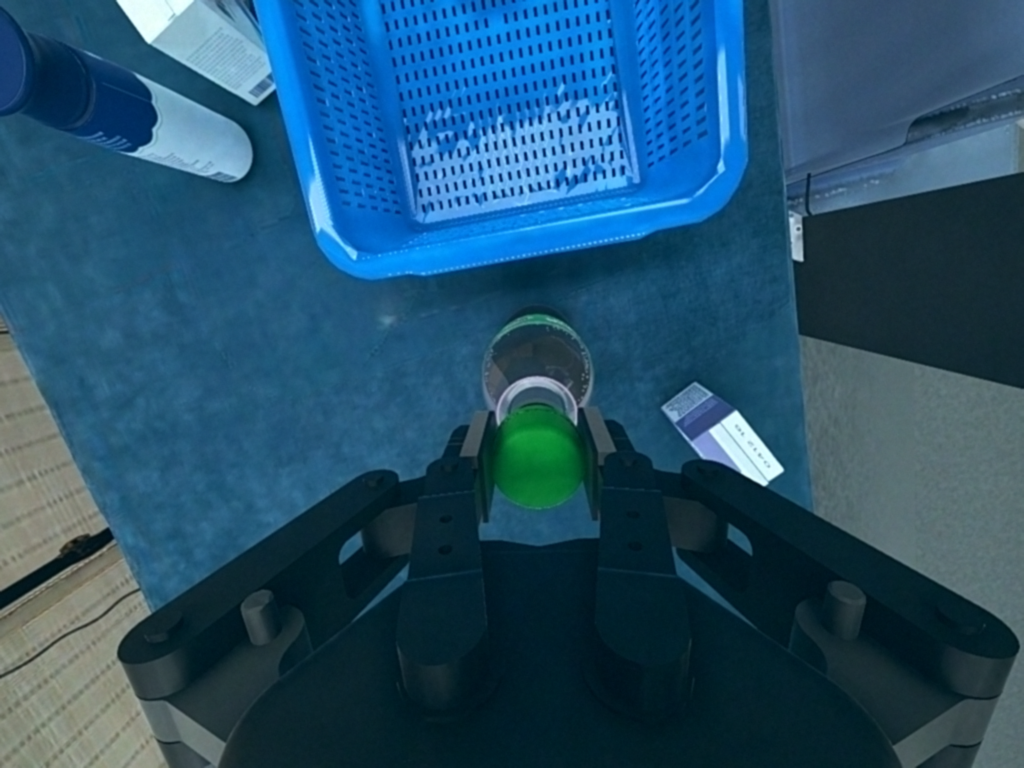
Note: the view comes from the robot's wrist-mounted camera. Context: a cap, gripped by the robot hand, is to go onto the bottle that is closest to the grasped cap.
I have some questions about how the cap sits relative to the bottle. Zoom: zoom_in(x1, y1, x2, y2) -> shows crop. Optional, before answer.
zoom_in(480, 370, 610, 500)
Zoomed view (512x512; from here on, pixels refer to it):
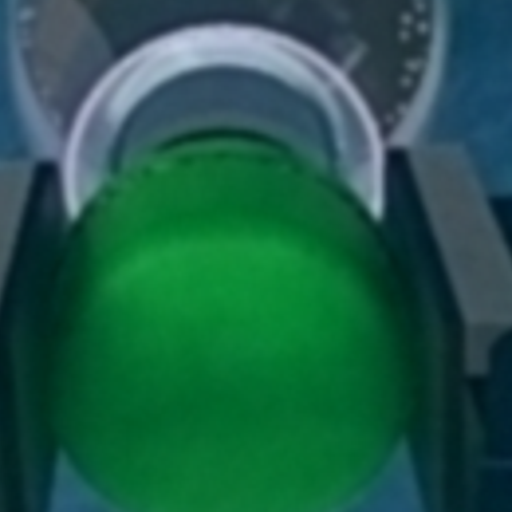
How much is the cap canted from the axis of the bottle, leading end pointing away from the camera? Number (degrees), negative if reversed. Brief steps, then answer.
If it were straight, the cap would be seen about 22° from end-on
It's seen about 27° from end-on
Its back end leans 27 - 22 = 5° away from the camera, so its leading end points toward the camera
Answer: -5
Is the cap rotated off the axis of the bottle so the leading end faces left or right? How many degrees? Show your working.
Leading end at (224, 299)
10 mm back along its center line: (227, 353)
If it were straight, that would be at (224, 345)
The difference has a component of 2.5 px right
At about 12.08 px/mm, that's 2.5 / 12.08 = 0.2 mm
Its back end leans asin(0.2 / 10) = 1° that way, so its leading end points left
Answer: 1° left
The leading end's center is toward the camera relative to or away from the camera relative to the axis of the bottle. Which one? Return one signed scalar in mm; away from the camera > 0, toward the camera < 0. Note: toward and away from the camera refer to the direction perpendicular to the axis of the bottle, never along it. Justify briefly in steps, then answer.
Leading end at (224, 299), bottle at (224, 237)
Gap along the axis ≈ 11.1 mm
Pushed straight on, it lands at (224, 254)
Its miss has a component of 16.3 px away from the camera
Scale that way ≈ 9.95 px/mm
Offset = 16.3 / 9.95 = 1.6 mm
Answer: 1.6
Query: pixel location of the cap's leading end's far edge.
(224, 450)
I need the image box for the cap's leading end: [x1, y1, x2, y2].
[53, 139, 397, 449]
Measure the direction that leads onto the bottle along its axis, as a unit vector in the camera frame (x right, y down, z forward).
[0.05, -0.25, 0.97]
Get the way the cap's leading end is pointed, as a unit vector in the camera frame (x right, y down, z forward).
[0.03, -0.32, 0.95]
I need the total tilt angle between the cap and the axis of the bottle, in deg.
4
